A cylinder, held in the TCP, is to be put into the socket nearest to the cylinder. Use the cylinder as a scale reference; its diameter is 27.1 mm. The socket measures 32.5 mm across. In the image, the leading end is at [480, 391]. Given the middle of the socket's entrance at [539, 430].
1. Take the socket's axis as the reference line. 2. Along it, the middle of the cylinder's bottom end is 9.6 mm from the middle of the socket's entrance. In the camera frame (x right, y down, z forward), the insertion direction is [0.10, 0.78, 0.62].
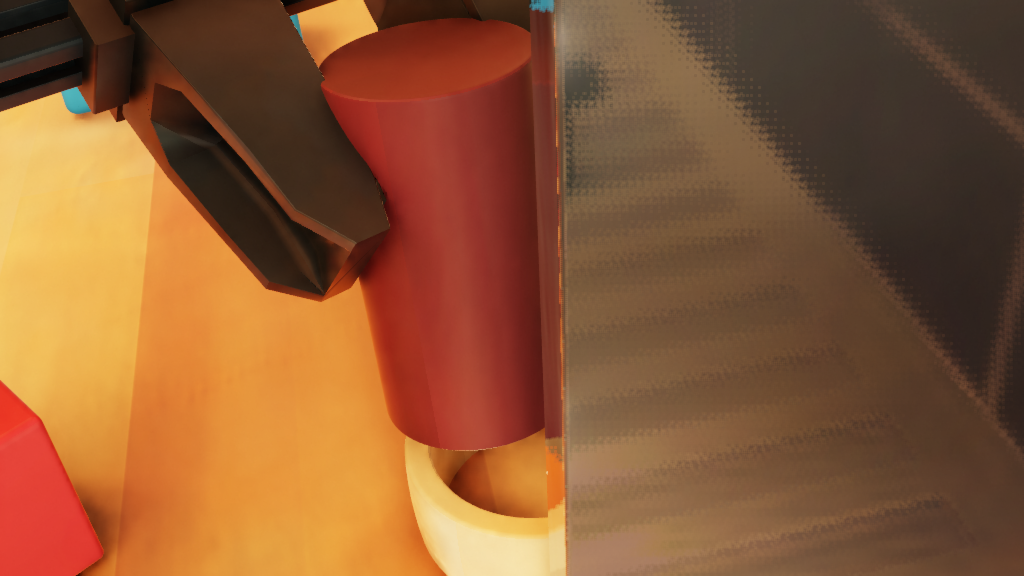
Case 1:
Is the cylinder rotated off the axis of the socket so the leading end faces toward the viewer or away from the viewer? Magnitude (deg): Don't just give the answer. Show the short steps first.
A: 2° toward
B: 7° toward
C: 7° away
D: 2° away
Leading end at [480, 391]
50 mm back along its center line: [427, 61]
If it were straight, that would be at [432, 82]
The difference has a component of 24.5 px away from the viewer
At about 3.95 px/mm, that's 24.5 / 3.95 = 6.2 mm
Its top leans asin(6.2 / 50) = 7° that way, so its leading end points toward the viewer
So: B

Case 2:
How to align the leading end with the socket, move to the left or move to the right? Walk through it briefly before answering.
Leading end at [480, 391], socket at [539, 430]
Gap along the axis ≈ 9.6 mm
Pushed straight in, it lands at [488, 438]
Its miss has a component of 51.9 px to the left
Scale that way ≈ 6.75 px/mm
Offset = 51.9 / 6.75 = 7.7 mm
So: Right

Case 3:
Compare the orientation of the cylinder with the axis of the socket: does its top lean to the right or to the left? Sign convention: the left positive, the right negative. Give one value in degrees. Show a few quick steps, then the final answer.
Leading end at [480, 391]
50 mm back along its center line: [427, 61]
If it were straight, that would be at [432, 82]
The difference has a component of 3.1 px to the left
At about 8.37 px/mm, that's 3.1 / 8.37 = 0.4 mm
Its top leans asin(0.4 / 50) = 0° that way
So: 0
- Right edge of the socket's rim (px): [649, 415]
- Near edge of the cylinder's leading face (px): [486, 450]
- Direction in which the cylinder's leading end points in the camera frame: [0.12, 0.85, 0.52]
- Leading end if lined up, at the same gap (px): [533, 383]
